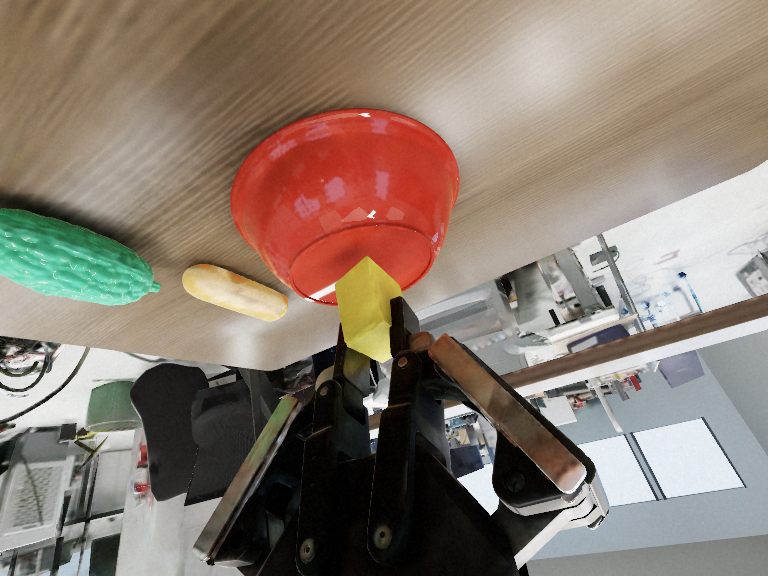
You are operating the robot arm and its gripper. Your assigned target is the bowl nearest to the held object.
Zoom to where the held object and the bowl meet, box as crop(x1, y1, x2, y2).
crop(210, 90, 550, 430)
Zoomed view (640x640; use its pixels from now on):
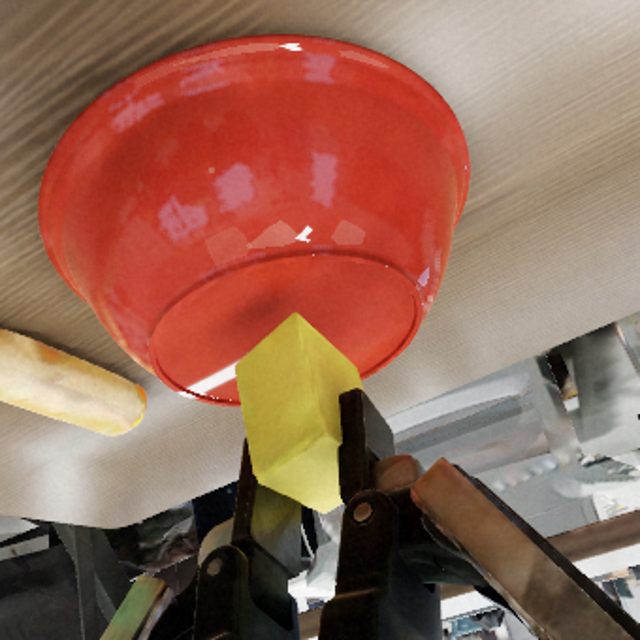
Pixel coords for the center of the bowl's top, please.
(289, 340)
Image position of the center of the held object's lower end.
(298, 366)
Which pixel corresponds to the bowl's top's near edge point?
(271, 261)
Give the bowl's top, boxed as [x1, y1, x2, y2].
[156, 256, 415, 401]
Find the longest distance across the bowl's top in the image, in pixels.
264
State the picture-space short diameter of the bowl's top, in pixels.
137
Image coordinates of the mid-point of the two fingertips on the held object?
(318, 432)
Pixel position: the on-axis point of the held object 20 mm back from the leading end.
(311, 424)
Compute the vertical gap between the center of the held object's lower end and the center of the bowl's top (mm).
21.9
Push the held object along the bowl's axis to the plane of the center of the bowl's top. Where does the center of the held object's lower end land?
(285, 307)
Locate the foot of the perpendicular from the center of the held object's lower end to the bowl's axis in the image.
(301, 396)
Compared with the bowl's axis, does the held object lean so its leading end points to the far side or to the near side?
far side
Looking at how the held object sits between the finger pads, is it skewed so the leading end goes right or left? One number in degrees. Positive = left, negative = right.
1
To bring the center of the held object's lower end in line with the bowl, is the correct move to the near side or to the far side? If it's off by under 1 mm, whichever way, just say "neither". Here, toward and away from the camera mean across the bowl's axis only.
far side
